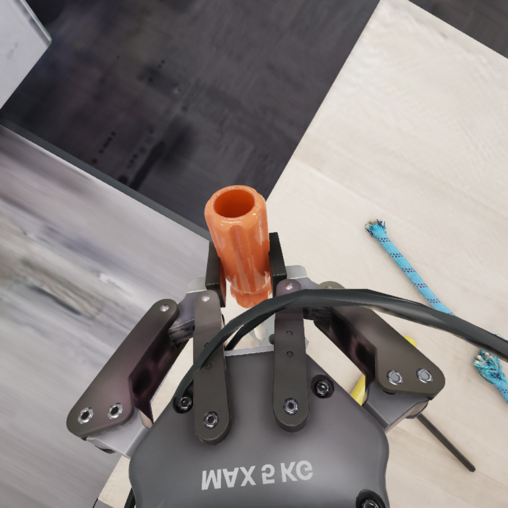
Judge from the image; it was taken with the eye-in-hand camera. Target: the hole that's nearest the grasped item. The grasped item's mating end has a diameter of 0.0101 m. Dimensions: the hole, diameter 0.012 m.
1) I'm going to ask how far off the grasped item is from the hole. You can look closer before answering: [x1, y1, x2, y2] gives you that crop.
[230, 300, 330, 400]
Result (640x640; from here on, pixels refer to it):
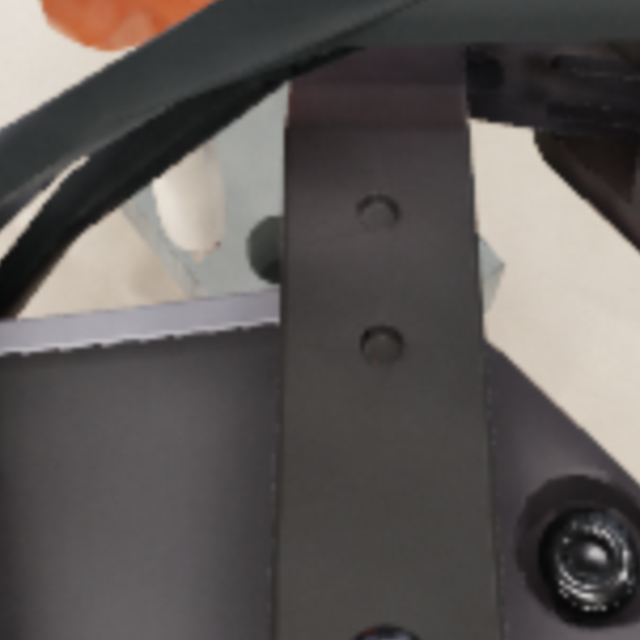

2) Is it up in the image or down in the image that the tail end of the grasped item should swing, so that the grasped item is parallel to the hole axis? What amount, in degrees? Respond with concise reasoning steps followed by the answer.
Leading end at [201, 250]
50 mm back along its center line: [176, 127]
If it were straight, that would be at [176, 160]
The difference has a component of 33.8 px up in the image
At about 7.37 px/mm, that's 33.8 / 7.37 = 4.6 mm
Its tail end leans asin(4.6 / 50) = 5° that way, so its leading end points down in the image
So: 5° down

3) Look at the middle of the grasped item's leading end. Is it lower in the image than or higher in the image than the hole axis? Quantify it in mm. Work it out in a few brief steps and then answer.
Leading end at [201, 250], hole at [281, 249]
Gap along the axis ≈ 24.9 mm
Pushed straight in, it lands at [211, 285]
Its miss has a component of 34.6 px down in the image
Scale that way ≈ 6.02 px/mm
Offset = 34.6 / 6.02 = 5.7 mm
So: 5.7 mm lower
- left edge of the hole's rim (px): [246, 250]
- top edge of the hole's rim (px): [280, 214]
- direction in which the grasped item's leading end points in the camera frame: [0.09, 0.58, 0.81]
